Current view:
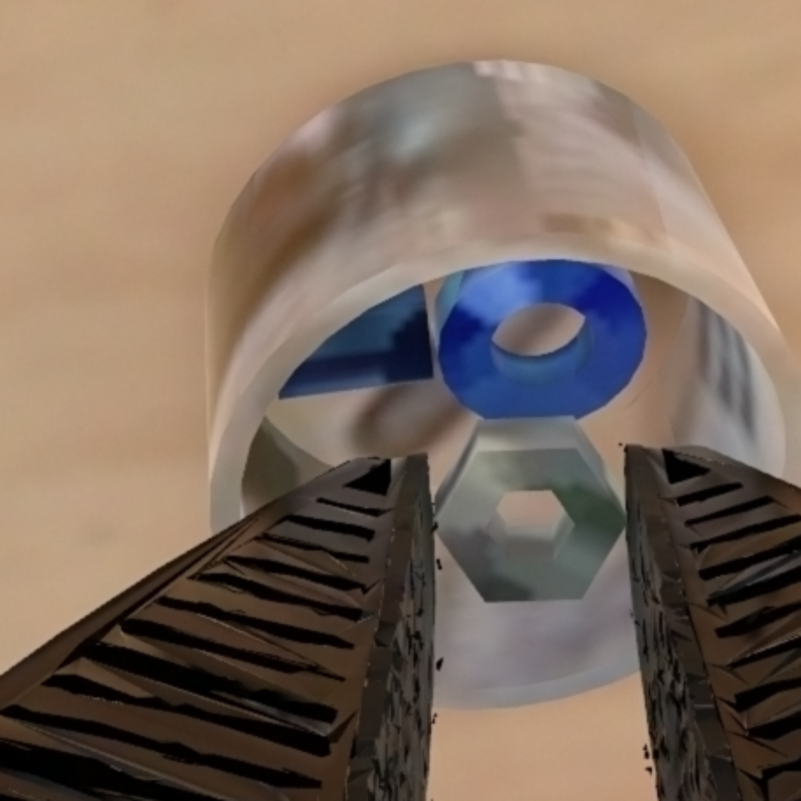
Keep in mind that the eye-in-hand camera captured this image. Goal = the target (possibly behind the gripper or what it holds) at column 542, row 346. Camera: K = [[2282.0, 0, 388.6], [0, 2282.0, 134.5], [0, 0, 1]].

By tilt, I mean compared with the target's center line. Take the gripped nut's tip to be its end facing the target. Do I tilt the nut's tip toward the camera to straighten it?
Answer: Yes.

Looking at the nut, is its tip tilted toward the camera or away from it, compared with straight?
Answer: away

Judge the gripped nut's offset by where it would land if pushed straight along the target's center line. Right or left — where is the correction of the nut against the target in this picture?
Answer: Right

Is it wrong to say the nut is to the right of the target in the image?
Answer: Yes

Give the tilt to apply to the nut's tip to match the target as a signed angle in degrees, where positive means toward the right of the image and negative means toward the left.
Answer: -3.8°

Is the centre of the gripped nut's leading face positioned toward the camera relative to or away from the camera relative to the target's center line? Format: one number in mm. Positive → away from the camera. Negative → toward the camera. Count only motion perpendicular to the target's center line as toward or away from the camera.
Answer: -1.2

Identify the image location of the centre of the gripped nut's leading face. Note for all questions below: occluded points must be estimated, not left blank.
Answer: [528, 492]

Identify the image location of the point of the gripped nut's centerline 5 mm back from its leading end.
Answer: [530, 526]

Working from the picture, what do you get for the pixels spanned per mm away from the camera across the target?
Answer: 10.5

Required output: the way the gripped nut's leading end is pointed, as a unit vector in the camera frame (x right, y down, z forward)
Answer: [0.04, -0.31, 0.95]

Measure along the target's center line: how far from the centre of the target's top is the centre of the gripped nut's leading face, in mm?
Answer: 17.2 mm

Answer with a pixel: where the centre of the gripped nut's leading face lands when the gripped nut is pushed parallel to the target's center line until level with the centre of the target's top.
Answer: [498, 342]

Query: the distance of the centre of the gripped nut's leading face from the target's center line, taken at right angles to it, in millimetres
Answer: 3.4
